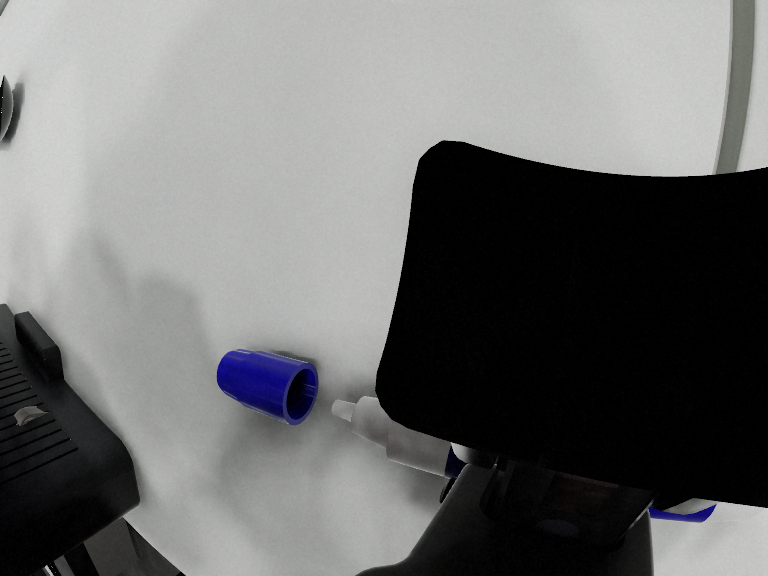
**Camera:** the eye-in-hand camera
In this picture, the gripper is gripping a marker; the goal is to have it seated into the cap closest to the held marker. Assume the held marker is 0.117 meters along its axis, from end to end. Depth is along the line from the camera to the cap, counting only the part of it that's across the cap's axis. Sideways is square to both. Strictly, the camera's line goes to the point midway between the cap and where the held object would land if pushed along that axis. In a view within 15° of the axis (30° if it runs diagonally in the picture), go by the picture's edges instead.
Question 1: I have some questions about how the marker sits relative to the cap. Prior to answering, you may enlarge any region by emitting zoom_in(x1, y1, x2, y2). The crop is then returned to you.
zoom_in(240, 300, 450, 510)
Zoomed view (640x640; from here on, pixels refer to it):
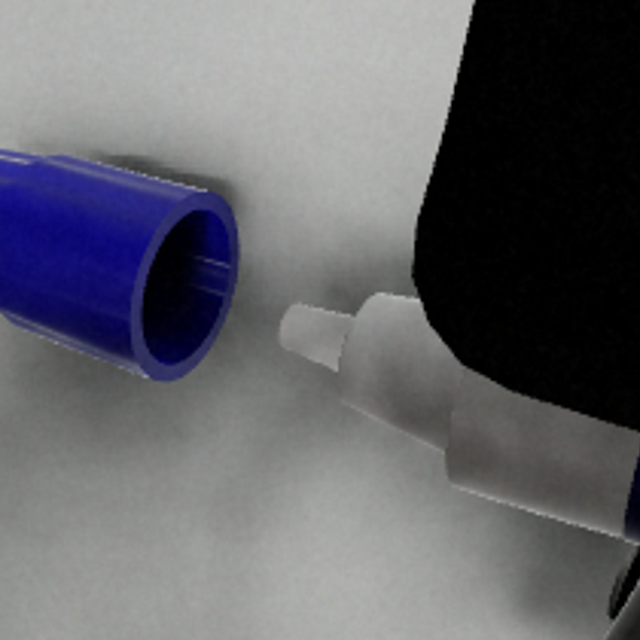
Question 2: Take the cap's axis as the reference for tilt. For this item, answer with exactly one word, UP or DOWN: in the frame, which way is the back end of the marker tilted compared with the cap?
DOWN
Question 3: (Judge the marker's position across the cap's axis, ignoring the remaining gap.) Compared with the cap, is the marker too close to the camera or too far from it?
Too close
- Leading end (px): (290, 325)
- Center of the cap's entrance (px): (188, 287)
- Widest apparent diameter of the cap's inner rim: 160 px
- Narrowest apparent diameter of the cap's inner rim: 79 px
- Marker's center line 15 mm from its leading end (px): (449, 376)
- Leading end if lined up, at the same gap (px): (300, 321)
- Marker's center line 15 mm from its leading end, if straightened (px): (451, 370)
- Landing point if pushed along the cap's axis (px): (177, 290)
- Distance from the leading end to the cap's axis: 1.8 mm
